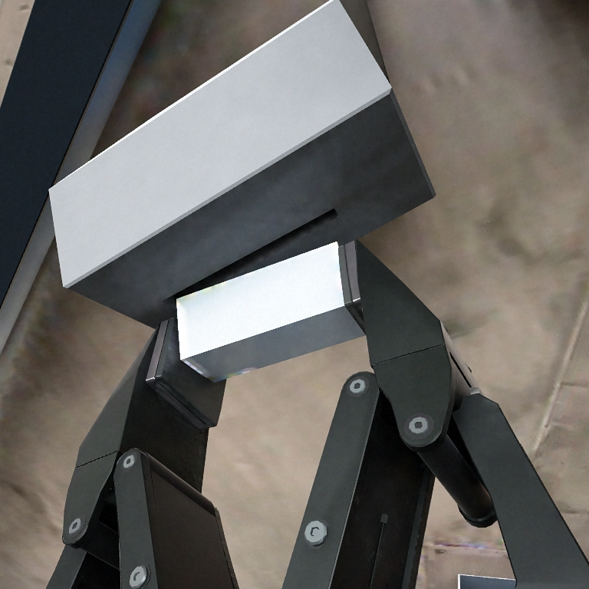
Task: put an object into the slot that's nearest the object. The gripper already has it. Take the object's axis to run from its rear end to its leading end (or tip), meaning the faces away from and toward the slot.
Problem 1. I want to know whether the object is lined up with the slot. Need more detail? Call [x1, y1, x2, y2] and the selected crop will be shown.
[110, 80, 470, 440]
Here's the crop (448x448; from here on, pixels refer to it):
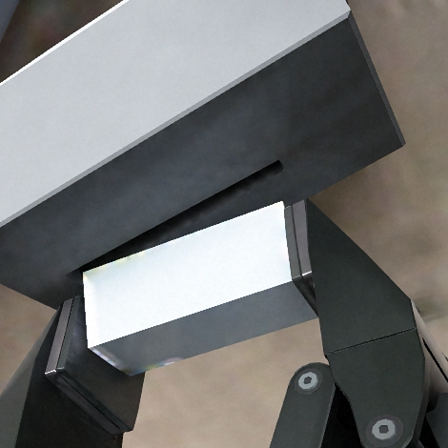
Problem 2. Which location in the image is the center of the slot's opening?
x=172, y=223
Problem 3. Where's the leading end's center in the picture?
x=178, y=238
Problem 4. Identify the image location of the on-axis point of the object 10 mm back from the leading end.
x=182, y=279
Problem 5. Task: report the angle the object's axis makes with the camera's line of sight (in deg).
57°
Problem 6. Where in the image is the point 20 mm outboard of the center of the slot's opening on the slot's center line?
x=199, y=302
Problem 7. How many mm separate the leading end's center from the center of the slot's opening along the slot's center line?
5 mm
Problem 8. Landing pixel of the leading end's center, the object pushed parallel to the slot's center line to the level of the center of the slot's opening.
x=172, y=219
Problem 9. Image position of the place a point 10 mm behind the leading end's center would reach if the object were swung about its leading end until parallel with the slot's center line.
x=192, y=278
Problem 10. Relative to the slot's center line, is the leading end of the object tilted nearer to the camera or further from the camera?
Further
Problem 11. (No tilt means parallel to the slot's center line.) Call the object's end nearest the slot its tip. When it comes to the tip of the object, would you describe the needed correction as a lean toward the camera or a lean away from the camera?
Toward
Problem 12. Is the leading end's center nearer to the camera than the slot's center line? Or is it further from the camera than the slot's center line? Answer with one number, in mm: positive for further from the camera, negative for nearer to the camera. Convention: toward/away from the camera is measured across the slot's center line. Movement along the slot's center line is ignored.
-2
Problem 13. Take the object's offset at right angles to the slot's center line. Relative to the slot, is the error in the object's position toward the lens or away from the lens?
Toward the lens
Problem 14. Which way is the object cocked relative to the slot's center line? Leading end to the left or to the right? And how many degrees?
Right, 11°
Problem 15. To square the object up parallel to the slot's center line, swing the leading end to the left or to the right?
Left
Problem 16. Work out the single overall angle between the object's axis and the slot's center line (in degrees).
11°
